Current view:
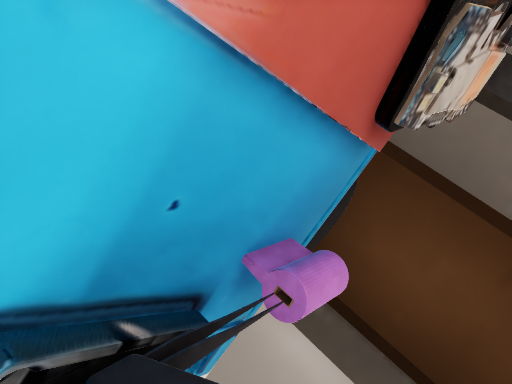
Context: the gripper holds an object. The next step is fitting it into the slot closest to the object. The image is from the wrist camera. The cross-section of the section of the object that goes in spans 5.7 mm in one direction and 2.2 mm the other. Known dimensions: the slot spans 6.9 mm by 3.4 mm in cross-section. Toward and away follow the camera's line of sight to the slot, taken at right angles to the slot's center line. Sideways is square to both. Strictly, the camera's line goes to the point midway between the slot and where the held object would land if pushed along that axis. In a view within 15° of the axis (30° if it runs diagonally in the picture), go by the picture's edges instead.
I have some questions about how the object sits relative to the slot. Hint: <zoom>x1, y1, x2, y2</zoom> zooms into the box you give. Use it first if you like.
<zoom>220, 240, 320, 340</zoom>
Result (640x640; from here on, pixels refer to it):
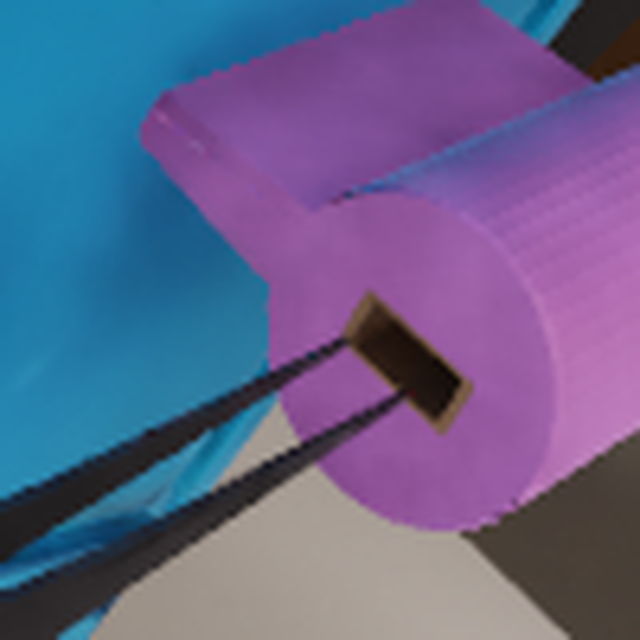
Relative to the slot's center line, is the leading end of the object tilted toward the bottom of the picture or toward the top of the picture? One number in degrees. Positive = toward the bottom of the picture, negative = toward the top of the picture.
-1.4
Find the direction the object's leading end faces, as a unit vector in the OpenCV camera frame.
[0.62, -0.17, 0.76]
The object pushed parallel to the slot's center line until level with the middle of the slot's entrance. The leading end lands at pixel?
(408, 350)
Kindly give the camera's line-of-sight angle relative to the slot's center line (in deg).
37.9
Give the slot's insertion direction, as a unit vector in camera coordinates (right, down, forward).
[0.59, -0.11, 0.80]
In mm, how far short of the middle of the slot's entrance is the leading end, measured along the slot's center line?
3.1 mm
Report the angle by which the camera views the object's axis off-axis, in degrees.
42.4
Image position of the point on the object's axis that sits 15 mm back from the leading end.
(209, 465)
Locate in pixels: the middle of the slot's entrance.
(405, 362)
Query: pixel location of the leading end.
(378, 366)
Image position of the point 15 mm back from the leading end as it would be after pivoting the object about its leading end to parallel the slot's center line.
(218, 451)
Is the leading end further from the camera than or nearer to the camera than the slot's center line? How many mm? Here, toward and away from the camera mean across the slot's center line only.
0.5 mm nearer
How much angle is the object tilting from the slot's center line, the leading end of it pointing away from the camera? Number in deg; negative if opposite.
-4.0
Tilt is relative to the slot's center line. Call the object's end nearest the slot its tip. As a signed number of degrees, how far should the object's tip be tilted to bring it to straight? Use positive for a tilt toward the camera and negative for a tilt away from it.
-4.0°
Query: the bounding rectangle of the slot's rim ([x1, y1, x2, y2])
[349, 299, 463, 424]
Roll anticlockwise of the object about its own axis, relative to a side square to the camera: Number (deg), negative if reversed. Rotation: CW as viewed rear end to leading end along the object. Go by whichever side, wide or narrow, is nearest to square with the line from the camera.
29.5
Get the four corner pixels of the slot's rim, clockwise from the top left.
(375, 299), (463, 381), (436, 424), (349, 342)
